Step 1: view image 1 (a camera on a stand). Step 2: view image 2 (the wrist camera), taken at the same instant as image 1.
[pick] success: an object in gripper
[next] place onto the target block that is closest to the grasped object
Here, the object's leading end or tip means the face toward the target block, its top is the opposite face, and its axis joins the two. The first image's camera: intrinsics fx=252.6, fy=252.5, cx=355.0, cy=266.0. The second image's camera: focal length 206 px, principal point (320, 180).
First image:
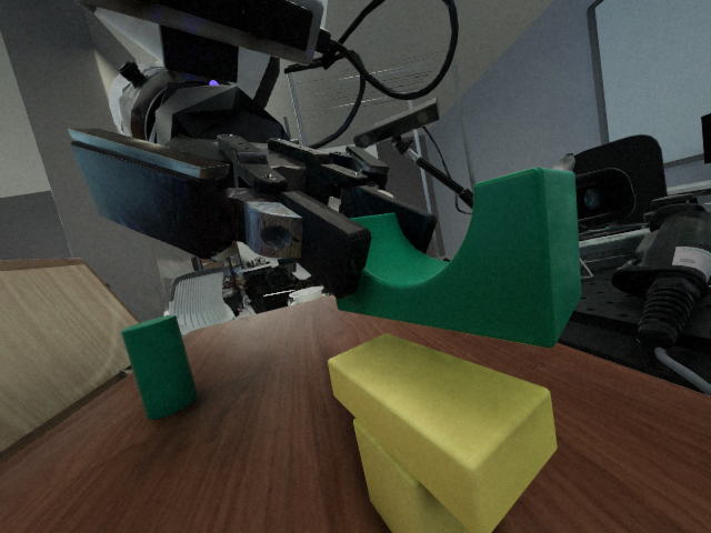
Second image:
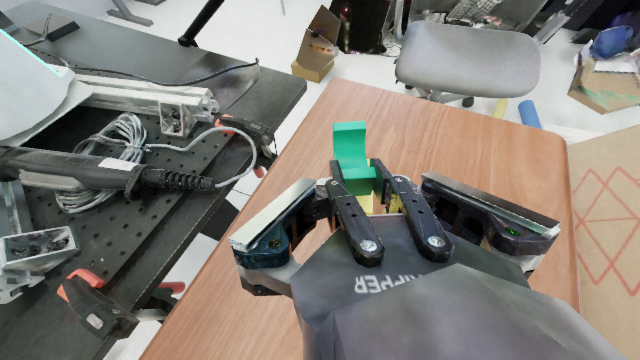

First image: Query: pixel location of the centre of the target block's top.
(409, 369)

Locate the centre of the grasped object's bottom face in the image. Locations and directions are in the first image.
(437, 305)

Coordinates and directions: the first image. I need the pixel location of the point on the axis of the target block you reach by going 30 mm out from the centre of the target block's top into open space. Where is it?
(390, 271)

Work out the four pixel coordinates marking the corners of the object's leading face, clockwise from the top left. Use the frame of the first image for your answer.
(336, 310), (391, 287), (583, 298), (554, 352)

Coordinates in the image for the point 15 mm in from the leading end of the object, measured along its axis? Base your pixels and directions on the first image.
(429, 255)

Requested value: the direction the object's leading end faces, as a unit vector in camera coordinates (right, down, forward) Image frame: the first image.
[0.18, 0.97, 0.13]

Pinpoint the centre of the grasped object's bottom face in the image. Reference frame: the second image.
(350, 168)

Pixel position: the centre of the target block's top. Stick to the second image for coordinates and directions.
(358, 182)

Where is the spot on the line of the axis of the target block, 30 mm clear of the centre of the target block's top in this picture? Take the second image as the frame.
(362, 166)

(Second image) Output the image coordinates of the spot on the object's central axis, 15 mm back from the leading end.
(351, 158)

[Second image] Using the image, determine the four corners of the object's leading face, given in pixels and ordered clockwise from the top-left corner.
(332, 144), (360, 142), (371, 195), (337, 197)

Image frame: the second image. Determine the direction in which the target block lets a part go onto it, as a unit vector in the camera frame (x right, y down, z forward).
[0.05, 0.48, 0.88]

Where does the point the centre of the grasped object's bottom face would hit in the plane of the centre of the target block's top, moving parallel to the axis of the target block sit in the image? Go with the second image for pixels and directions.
(348, 177)

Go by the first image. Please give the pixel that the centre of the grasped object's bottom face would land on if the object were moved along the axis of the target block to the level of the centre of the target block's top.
(447, 361)

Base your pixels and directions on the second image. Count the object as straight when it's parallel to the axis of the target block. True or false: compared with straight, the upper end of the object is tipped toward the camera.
False

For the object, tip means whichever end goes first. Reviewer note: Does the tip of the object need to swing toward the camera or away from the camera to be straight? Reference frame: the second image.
The tip needs to swing 2° away from the camera.

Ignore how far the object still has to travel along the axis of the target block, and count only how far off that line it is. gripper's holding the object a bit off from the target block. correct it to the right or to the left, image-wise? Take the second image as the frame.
to the right

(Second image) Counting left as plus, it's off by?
10.7 mm

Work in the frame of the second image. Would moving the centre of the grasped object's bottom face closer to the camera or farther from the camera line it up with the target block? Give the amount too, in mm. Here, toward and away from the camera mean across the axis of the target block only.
4.4 mm closer

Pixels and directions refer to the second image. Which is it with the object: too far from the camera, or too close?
Too far from the camera, 4.4 mm.

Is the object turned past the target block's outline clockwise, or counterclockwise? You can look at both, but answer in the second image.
counterclockwise

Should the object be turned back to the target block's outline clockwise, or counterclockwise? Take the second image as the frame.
clockwise

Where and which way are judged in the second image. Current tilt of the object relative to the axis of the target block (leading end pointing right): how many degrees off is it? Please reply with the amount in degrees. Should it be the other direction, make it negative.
0
